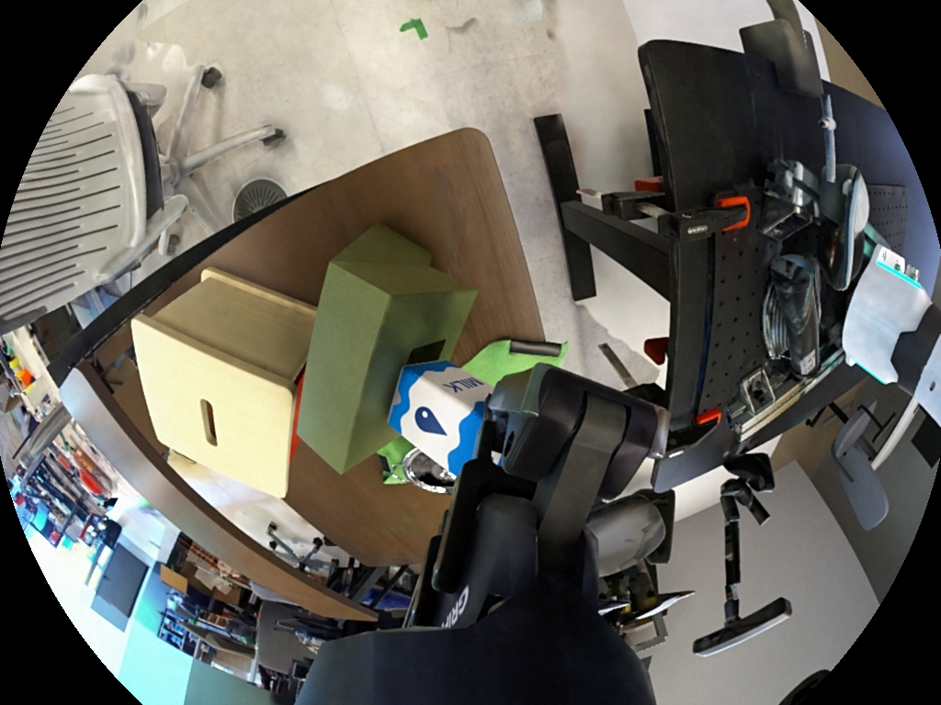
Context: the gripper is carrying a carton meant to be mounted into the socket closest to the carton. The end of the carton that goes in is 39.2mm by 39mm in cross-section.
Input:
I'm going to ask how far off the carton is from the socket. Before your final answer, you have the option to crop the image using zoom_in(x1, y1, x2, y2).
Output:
zoom_in(310, 280, 510, 480)
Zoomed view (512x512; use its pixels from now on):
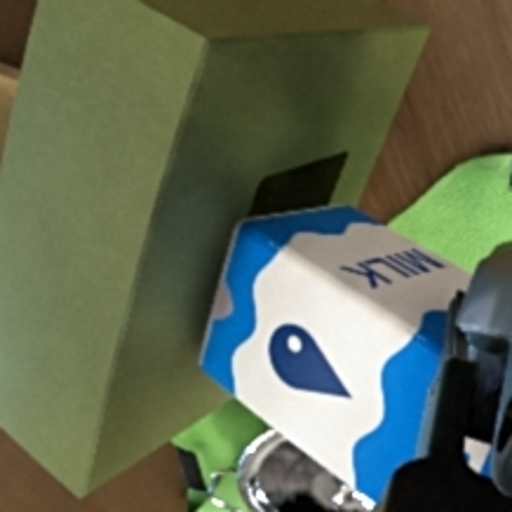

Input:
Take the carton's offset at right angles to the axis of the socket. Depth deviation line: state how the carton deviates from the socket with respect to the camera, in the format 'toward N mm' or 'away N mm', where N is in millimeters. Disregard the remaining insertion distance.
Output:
toward 2.8 mm

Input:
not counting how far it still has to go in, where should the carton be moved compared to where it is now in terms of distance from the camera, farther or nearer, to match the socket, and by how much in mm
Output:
farther, 2.8 mm

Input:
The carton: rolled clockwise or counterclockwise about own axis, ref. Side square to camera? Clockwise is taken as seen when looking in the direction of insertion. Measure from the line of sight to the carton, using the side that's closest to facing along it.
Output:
Counterclockwise

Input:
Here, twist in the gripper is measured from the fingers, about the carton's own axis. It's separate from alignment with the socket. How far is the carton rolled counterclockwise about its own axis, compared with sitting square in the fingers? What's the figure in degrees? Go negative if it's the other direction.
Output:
1.9

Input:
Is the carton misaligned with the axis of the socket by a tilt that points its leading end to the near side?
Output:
No

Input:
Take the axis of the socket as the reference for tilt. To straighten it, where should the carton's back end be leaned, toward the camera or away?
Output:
It should be leaned away from the camera.

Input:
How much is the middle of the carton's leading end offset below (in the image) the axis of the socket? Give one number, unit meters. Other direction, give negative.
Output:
0.0108

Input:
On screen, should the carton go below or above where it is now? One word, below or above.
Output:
above
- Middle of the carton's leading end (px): (268, 281)
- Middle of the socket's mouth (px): (281, 236)
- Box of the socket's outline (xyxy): [208, 149, 350, 329]
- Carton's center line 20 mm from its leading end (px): (331, 324)
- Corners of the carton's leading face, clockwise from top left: (229, 218), (340, 201), (299, 332), (192, 366)
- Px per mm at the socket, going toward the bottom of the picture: 4.2
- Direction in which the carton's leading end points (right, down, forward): [-0.78, -0.41, 0.47]
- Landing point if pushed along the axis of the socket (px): (253, 271)
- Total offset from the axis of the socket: 0.0112 m
